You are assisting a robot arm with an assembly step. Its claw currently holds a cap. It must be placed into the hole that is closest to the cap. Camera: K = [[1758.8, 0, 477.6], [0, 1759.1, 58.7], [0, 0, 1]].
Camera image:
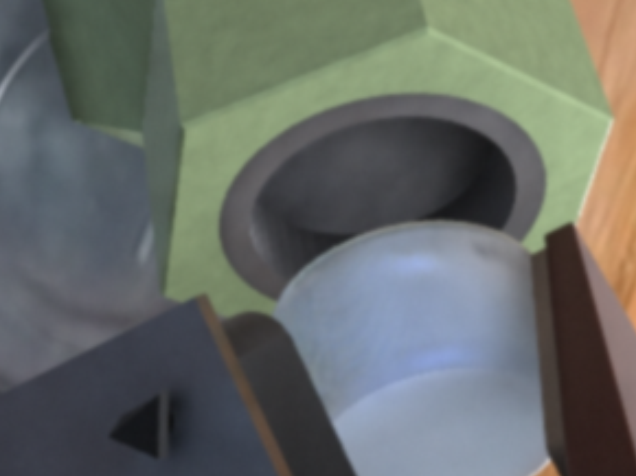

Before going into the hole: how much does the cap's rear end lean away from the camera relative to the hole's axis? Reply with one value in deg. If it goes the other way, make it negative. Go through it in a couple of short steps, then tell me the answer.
Leading end at (409, 314)
10 mm back along its center line: (426, 387)
If it were straight, that would be at (426, 388)
The difference has a component of 0.7 px closer to the camera
At about 5.31 px/mm, that's 0.7 / 5.31 = 0.1 mm
Its rear end leans asin(0.1 / 10) = 1° that way, so its leading end points farther from the camera
=> -1
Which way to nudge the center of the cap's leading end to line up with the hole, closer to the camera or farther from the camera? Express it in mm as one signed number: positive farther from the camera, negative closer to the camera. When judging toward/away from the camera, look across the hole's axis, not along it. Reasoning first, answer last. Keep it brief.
Leading end at (409, 314), hole at (385, 210)
Gap along the axis ≈ 19.9 mm
Pushed straight in, it lands at (378, 182)
Its miss has a component of 29.4 px closer to the camera
Scale that way ≈ 5.4 px/mm
Offset = 29.4 / 5.4 = 5.4 mm
=> 5.4
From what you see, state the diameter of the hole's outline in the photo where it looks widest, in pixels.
270
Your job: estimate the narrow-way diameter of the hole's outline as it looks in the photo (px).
173
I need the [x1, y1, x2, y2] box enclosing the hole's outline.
[250, 116, 516, 296]
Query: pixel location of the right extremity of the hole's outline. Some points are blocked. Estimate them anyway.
(516, 179)
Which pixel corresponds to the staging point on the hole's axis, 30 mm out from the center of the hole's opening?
(433, 416)
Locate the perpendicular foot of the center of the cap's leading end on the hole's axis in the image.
(415, 342)
